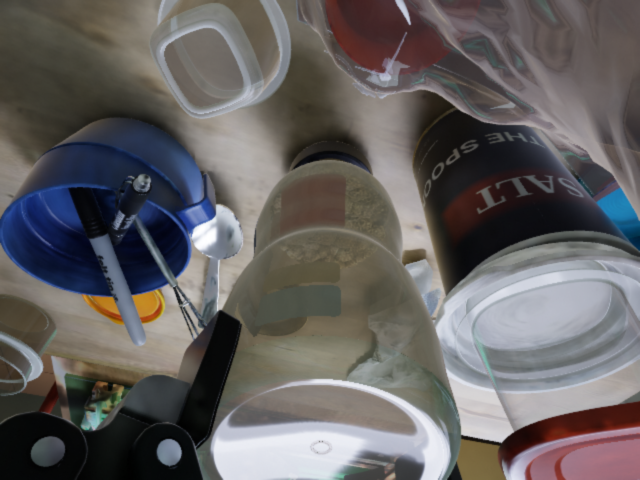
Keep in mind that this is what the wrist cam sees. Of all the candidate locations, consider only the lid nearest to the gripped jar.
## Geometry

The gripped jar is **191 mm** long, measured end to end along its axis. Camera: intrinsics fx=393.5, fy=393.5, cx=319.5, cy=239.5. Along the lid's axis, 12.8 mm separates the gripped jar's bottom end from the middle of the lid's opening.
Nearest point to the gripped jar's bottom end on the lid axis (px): (330, 200)
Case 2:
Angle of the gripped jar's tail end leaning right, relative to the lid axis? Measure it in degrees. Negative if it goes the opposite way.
0.1
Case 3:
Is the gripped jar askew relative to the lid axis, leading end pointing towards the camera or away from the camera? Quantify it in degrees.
Away, 10.6 deg
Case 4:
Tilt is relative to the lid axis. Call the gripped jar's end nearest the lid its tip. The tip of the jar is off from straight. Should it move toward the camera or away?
toward
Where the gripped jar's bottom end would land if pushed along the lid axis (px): (330, 187)
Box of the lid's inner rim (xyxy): [289, 153, 371, 223]
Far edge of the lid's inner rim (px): (329, 223)
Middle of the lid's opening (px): (330, 190)
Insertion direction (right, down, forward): [0.03, -0.64, 0.77]
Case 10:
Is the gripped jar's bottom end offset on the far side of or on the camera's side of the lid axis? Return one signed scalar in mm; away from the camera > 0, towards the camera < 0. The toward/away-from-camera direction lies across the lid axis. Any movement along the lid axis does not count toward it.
-2.7
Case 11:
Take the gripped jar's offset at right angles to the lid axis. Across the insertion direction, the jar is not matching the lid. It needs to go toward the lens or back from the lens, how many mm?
Back from the lens, 2.7 mm.
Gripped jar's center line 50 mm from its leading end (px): (329, 230)
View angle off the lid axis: 32.7 deg
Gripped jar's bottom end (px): (329, 197)
